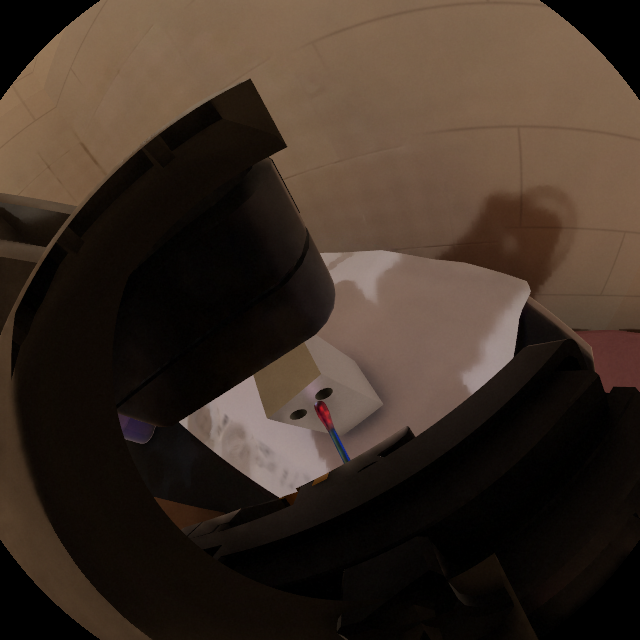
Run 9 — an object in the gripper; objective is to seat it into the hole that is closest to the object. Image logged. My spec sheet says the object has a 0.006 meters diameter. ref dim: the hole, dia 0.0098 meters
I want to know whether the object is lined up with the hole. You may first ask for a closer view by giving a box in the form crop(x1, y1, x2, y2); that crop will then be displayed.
crop(270, 360, 370, 460)
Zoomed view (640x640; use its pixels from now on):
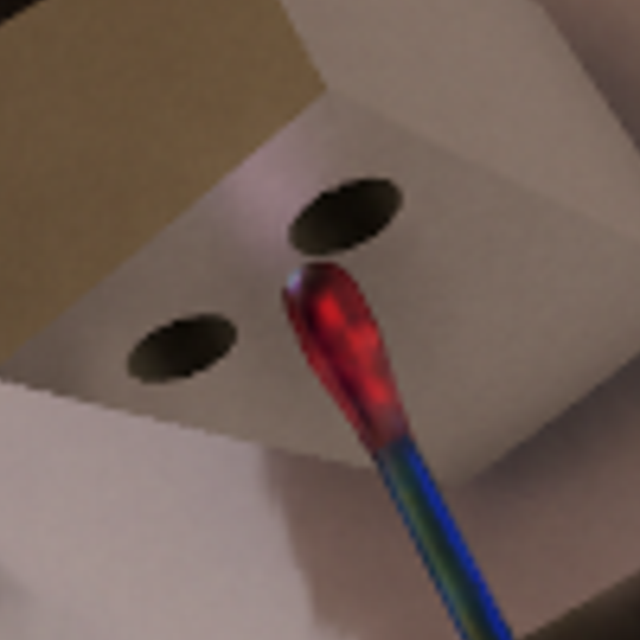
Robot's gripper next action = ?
Shift the object 5 mm right and 2 mm closer to the camera. Then slide it straight in.
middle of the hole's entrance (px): (345, 217)
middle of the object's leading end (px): (306, 268)
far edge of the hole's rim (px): (358, 245)
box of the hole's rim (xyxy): [288, 178, 401, 255]
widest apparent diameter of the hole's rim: 123 px
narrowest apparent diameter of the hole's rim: 63 px
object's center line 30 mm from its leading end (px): (462, 588)
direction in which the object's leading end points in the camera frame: [-0.37, -0.58, 0.72]
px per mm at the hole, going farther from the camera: 6.5
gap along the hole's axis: 1 mm
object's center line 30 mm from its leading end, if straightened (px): (468, 588)
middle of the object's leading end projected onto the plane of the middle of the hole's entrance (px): (301, 256)
